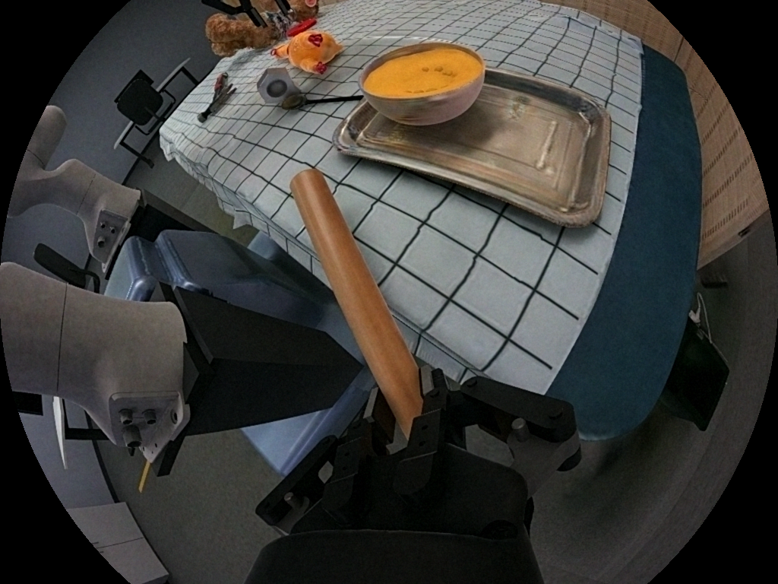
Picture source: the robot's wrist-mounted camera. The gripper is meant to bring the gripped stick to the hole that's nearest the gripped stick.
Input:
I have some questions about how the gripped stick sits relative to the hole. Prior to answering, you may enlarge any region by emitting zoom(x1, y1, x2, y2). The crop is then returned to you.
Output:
zoom(90, 0, 450, 360)
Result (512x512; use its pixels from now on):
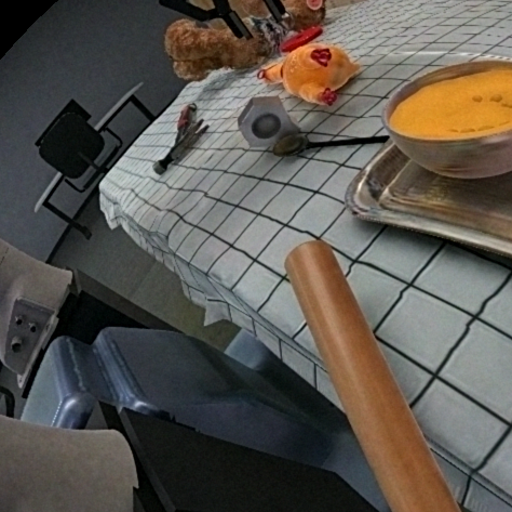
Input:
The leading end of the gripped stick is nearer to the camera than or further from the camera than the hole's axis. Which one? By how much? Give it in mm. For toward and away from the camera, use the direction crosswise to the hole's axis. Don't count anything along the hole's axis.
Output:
nearer, 10 mm
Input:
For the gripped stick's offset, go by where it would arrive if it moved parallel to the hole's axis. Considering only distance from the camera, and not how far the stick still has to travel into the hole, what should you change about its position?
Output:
Move it farther from the camera
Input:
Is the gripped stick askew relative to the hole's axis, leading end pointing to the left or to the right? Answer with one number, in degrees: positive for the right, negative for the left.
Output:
-4
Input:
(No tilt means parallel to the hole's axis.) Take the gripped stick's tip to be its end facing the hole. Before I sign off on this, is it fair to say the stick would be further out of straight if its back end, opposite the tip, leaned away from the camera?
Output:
Yes
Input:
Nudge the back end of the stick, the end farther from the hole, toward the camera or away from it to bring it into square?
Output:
Toward the camera
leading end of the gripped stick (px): x=307, y=256
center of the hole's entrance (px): x=266, y=126
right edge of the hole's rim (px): x=280, y=121
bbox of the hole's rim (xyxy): [251, 112, 280, 139]
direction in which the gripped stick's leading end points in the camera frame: [-0.44, -0.88, 0.15]
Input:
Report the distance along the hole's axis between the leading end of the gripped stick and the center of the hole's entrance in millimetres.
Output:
Can't tell exactly from this far: roughly 223 to 268 mm. A closer look would help.
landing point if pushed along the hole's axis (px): x=264, y=117
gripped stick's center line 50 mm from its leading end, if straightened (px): x=330, y=323
